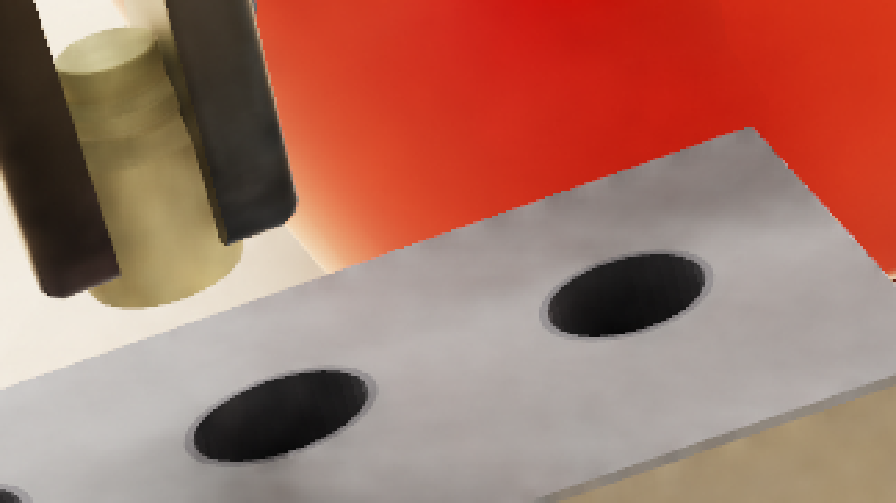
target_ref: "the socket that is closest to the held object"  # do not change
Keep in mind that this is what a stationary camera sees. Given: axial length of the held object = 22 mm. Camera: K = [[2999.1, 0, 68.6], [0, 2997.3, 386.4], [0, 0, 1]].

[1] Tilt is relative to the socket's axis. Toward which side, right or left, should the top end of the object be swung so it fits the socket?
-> left
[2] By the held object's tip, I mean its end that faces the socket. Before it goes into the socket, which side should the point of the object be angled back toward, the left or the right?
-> It should be angled back toward the right.
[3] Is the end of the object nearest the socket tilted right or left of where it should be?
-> left
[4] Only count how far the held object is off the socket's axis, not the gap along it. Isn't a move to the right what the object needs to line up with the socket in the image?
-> Yes
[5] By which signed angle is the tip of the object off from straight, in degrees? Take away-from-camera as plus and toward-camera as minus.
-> +7°
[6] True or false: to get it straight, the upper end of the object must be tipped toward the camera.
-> False
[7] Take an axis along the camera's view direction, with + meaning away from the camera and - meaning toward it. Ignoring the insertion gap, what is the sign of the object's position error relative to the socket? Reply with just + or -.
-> +
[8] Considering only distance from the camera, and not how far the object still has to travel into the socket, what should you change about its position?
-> Move it closer to the camera
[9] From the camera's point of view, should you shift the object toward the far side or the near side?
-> The near side
